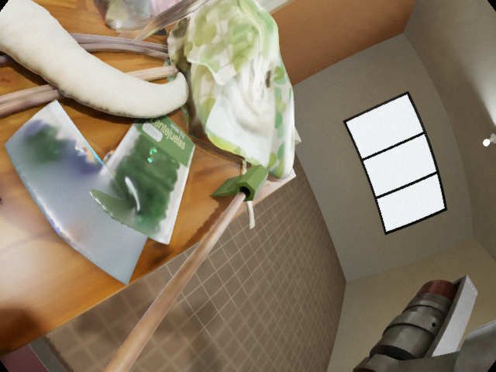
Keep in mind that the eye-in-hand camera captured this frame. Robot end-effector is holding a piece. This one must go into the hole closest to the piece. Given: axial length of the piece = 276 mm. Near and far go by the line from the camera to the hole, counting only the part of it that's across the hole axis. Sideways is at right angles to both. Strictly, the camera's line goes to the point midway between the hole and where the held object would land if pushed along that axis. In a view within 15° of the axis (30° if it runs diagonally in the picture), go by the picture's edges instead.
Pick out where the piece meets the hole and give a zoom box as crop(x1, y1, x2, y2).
crop(200, 140, 300, 240)
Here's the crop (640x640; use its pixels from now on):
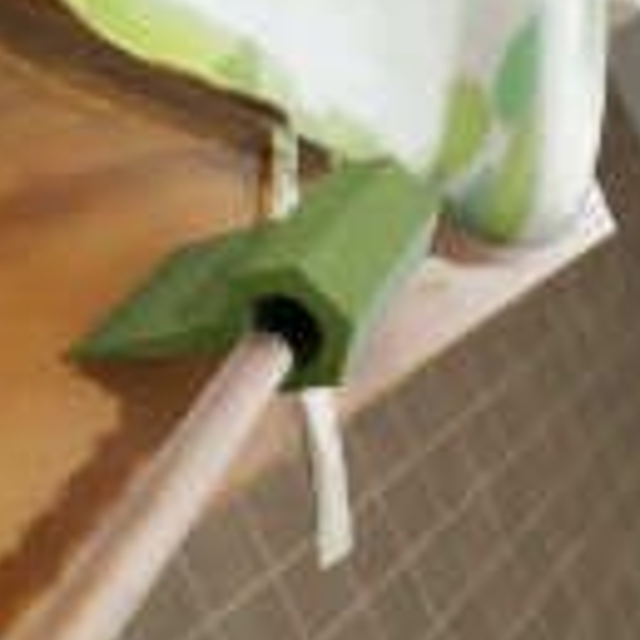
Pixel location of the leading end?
(266, 354)
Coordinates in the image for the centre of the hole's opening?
(282, 332)
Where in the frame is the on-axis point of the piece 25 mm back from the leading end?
(215, 427)
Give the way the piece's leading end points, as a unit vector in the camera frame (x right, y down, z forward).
[0.27, -0.39, 0.88]
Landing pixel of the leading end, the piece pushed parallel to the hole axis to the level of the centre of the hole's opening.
(275, 341)
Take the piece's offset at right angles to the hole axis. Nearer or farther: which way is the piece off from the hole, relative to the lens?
Farther
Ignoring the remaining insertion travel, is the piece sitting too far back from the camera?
Yes.
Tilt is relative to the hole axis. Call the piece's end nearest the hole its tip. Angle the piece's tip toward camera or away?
toward
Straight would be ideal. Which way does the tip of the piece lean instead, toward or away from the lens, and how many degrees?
Away from the lens, 5°
